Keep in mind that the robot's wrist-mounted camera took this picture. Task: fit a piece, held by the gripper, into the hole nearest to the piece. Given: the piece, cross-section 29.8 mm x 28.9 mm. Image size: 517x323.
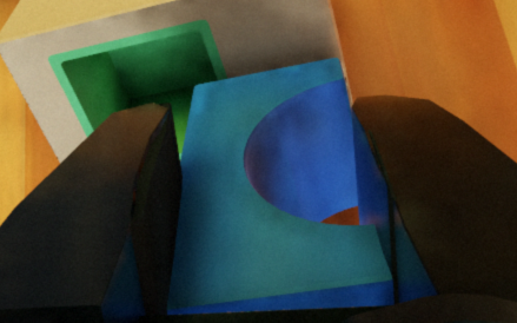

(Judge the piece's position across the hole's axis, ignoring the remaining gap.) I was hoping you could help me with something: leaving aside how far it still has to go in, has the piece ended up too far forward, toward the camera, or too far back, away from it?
back

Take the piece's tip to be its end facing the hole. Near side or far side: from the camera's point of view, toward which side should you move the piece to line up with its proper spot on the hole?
Near side

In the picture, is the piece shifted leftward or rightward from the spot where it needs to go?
It's shifted rightward.

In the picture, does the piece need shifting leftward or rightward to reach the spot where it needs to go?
It needs shifting leftward.

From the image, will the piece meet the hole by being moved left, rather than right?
Yes

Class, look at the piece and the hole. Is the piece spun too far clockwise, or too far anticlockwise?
clockwise

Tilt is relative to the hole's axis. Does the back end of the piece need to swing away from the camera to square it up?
Yes

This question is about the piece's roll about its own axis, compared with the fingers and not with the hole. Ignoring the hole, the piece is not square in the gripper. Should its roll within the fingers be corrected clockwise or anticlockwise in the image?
Clockwise

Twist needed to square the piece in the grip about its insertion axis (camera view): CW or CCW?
CW

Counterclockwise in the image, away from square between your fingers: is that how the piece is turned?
Yes
